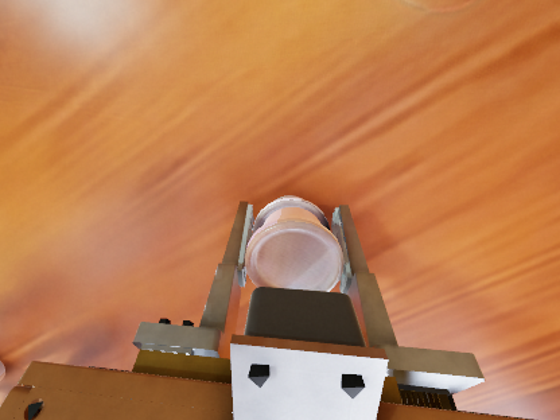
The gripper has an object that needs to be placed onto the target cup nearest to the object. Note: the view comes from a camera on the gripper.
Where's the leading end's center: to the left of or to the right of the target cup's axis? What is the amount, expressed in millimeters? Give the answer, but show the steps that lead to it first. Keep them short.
Leading end at (292, 232), target cup at (291, 237)
Gap along the axis ≈ 3.8 mm
Pushed straight on, it lands at (291, 229)
Its miss has a component of 1.3 px to the right
Scale that way ≈ 1.93 px/mm
Offset = 1.3 / 1.93 = 0.7 mm
Answer: Right, 0.7 mm
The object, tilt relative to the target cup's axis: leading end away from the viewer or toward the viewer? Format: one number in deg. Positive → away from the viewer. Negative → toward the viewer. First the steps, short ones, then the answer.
Leading end at (292, 232)
20 mm back along its center line: (293, 257)
If it were straight, that would be at (293, 253)
The difference has a component of 4.0 px away from the viewer
At about 2.05 px/mm, that's 4.0 / 2.05 = 2.0 mm
Its rear end leans asin(2.0 / 20) = 6° that way, so its leading end points toward the viewer
Answer: -6
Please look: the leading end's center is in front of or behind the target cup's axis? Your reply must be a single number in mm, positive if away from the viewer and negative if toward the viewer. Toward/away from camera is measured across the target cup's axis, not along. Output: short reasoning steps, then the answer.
Leading end at (292, 232), target cup at (291, 237)
Gap along the axis ≈ 3.8 mm
Pushed straight on, it lands at (291, 229)
Its miss has a component of 7.9 px toward the viewer
Scale that way ≈ 1.75 px/mm
Offset = 7.9 / 1.75 = 4.5 mm
Answer: -4.5
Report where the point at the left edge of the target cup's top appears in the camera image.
(252, 239)
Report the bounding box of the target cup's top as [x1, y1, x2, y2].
[252, 200, 331, 271]
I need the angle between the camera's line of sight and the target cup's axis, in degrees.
27°
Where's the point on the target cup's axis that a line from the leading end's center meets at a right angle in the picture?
(291, 240)
